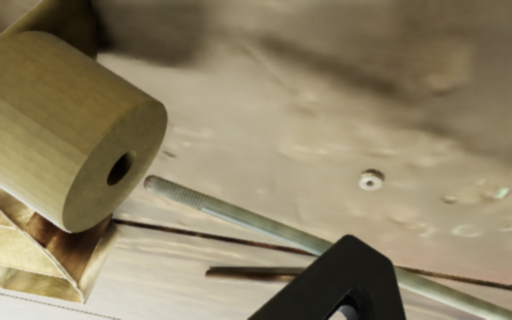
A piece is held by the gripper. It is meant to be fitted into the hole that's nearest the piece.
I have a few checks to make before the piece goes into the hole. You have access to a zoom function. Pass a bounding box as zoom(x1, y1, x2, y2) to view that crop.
zoom(70, 110, 200, 240)
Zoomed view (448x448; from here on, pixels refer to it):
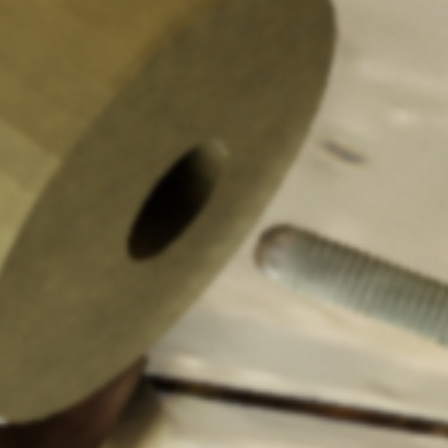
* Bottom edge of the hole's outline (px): (133, 260)
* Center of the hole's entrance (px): (178, 200)

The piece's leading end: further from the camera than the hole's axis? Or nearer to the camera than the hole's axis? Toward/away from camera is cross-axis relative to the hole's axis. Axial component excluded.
Further

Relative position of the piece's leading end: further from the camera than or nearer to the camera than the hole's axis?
Further
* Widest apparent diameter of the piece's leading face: 58 px
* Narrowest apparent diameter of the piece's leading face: 9 px

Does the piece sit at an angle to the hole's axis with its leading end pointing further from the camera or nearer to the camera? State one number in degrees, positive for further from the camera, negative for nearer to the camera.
-8

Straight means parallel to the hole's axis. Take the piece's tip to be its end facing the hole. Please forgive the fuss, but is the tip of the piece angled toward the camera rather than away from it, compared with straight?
Yes
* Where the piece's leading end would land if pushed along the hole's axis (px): (198, 204)
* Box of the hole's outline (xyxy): [127, 140, 225, 260]

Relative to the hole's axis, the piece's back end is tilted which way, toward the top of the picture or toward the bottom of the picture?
Up

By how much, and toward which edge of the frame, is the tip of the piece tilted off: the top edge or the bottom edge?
12° toward the bottom edge
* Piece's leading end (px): (258, 244)
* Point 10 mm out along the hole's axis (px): (293, 275)
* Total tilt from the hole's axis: 15 degrees
